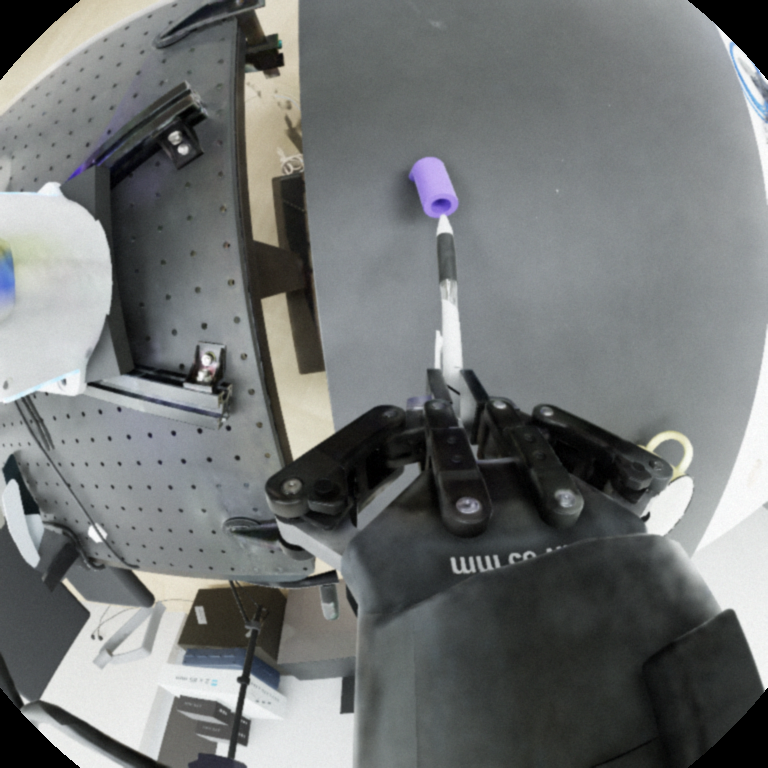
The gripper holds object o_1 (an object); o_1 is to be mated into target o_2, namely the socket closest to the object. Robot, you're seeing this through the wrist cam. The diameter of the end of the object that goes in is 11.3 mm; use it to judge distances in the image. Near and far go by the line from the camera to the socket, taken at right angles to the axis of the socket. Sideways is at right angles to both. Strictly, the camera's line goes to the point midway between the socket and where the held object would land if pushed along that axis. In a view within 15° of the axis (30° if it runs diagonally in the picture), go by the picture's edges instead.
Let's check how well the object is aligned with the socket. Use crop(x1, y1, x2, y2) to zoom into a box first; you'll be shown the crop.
crop(400, 180, 500, 280)
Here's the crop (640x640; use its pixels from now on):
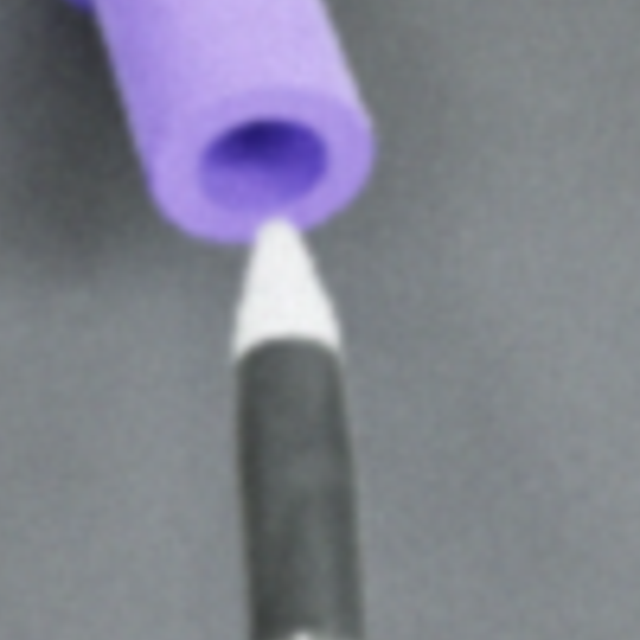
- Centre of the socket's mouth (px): (262, 166)
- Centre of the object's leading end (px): (277, 232)
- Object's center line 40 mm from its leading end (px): (302, 545)
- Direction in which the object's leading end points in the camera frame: [0.03, -0.97, 0.25]
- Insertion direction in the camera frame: [-0.13, -0.95, 0.27]
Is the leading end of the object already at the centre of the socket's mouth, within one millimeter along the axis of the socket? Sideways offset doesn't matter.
No
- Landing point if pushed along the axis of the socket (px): (261, 183)
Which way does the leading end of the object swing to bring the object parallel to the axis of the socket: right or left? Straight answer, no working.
Left
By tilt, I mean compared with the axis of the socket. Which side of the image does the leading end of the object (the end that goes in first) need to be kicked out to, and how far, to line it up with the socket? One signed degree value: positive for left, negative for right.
9°
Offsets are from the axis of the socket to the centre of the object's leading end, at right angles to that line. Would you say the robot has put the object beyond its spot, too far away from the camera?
Yes
